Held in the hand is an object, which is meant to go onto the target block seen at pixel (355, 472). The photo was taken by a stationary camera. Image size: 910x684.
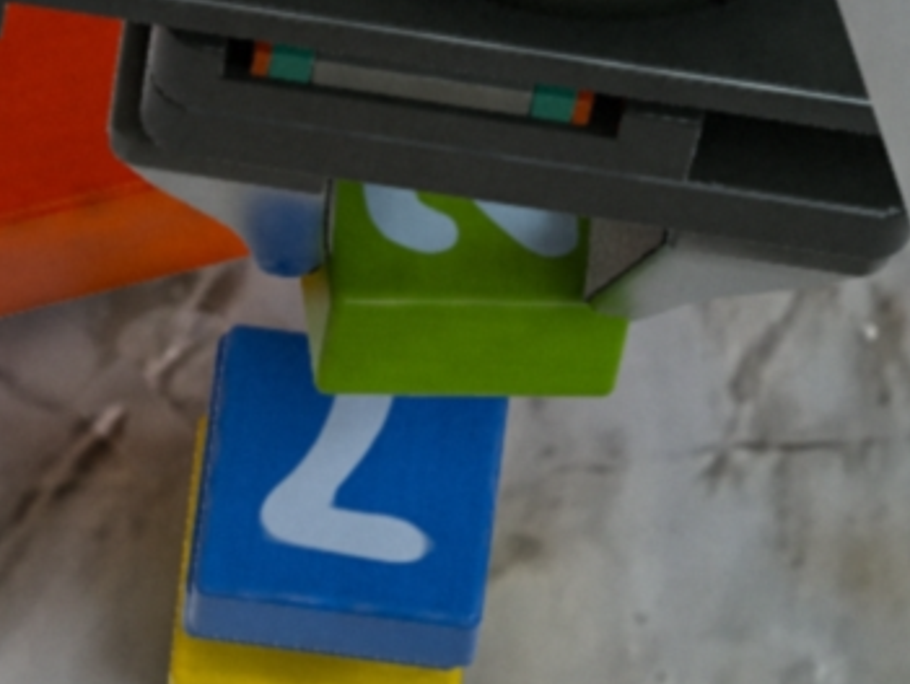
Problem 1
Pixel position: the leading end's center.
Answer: (448, 288)
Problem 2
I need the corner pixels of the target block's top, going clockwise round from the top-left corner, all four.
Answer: (226, 319), (513, 352), (484, 625), (194, 592)
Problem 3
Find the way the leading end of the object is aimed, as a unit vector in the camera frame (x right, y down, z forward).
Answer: [-0.12, 0.66, 0.74]
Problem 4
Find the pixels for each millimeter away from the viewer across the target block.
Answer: 9.8
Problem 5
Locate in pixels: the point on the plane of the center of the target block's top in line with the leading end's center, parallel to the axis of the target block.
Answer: (434, 374)
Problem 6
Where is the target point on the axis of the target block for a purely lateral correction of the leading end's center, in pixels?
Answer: (366, 388)
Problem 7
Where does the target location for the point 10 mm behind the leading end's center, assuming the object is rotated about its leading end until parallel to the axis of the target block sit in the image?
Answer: (453, 252)
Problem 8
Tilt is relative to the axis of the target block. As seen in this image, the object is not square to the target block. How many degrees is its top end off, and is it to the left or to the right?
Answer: 2 degrees, to the right
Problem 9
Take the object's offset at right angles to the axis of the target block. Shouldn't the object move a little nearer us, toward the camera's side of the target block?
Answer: Yes
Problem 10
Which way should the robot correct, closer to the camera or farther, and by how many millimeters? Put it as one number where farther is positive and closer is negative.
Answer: -11.1 mm
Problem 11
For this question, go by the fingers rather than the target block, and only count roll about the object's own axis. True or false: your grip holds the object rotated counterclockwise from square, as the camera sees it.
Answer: True
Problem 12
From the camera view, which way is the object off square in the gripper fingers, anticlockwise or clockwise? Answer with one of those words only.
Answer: anticlockwise
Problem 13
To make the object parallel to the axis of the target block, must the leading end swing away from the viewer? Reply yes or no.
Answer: Yes
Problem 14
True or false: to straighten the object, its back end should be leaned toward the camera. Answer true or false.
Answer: true
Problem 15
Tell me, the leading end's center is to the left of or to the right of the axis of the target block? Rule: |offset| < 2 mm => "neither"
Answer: Right
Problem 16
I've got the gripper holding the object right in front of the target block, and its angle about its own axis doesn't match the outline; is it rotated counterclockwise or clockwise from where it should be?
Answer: It's rotated 10° counterclockwise from where it should be.
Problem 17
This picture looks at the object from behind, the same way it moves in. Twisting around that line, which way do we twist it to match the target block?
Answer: Clockwise.
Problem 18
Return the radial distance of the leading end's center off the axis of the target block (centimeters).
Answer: 1.27 cm
